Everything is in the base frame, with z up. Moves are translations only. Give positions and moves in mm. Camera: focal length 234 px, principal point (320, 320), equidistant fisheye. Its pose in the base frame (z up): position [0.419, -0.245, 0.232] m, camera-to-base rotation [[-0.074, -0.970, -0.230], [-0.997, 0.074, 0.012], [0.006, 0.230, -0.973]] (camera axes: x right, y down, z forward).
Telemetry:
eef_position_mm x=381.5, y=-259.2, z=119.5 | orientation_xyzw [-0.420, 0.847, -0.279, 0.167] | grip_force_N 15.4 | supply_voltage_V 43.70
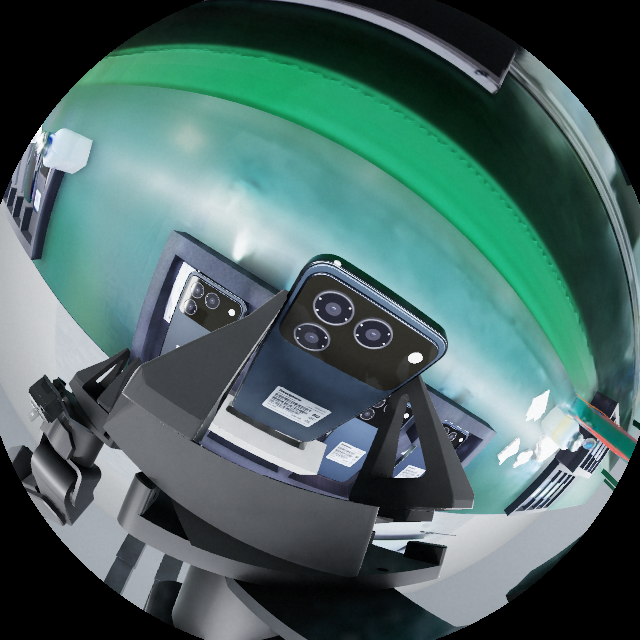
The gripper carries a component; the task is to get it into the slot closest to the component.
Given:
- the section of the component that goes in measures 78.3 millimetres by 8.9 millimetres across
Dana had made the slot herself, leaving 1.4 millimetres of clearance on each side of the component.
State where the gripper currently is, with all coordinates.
x=381.5, y=-259.2, z=119.5

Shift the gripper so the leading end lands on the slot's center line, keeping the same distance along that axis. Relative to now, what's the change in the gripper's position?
x=-0.9, y=2.0, z=2.8

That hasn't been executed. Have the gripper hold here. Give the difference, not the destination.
x=0.0, y=0.0, z=0.0
